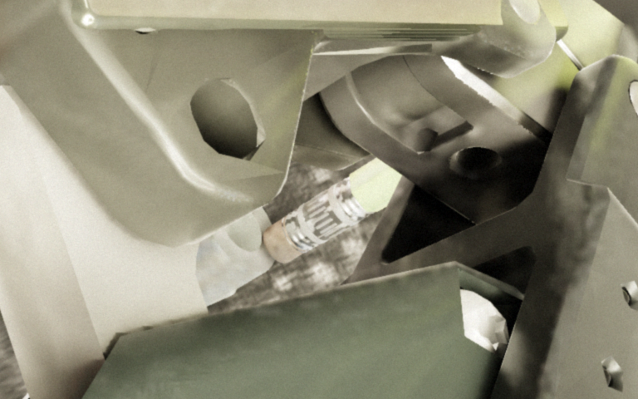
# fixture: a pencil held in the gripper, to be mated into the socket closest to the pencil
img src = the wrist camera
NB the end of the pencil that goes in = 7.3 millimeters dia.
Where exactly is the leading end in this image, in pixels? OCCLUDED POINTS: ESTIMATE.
(275, 246)
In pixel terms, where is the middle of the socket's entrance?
(241, 225)
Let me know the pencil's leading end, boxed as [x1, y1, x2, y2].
[261, 228, 289, 264]
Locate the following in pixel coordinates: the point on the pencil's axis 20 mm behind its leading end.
(366, 191)
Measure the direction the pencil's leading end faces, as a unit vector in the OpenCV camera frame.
[-0.69, 0.43, 0.58]
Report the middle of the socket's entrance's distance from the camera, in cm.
18.9 cm
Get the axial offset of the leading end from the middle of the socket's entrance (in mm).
0.5 mm
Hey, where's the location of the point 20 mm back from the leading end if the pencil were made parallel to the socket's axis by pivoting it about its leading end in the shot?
(365, 191)
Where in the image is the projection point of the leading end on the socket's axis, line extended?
(243, 224)
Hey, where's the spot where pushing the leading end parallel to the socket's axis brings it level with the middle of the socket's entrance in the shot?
(273, 247)
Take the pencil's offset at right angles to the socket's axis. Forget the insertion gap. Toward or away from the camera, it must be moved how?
Toward the camera
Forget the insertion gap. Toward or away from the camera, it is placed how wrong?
Too far away from the camera
